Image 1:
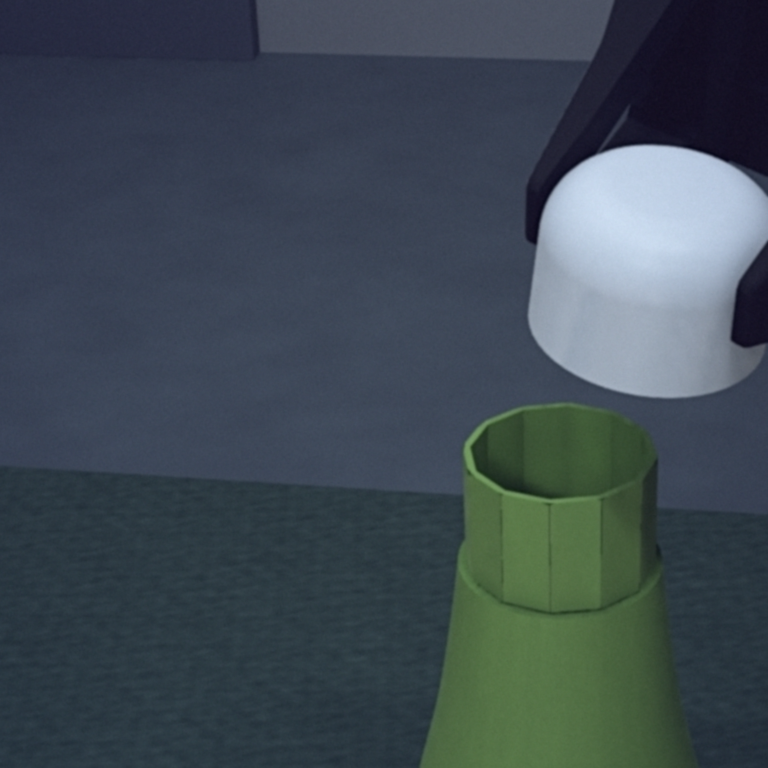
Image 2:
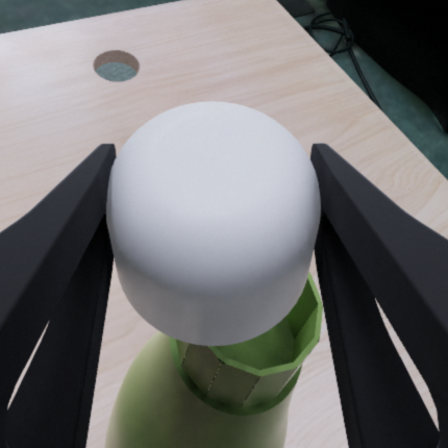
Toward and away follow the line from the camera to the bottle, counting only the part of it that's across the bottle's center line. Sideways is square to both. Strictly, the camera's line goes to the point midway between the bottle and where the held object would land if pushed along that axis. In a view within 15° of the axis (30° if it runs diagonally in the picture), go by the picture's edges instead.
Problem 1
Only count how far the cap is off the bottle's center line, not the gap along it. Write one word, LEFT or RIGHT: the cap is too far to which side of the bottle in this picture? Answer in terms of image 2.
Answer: LEFT
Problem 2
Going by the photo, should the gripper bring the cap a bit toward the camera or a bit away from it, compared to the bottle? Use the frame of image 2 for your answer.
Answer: A bit away from the camera, 9.8 mm.
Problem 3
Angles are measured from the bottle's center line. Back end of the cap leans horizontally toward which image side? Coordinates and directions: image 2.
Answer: Left
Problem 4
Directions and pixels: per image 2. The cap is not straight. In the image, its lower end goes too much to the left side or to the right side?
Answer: right
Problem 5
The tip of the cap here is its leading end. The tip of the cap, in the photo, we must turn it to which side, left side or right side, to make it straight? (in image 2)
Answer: left
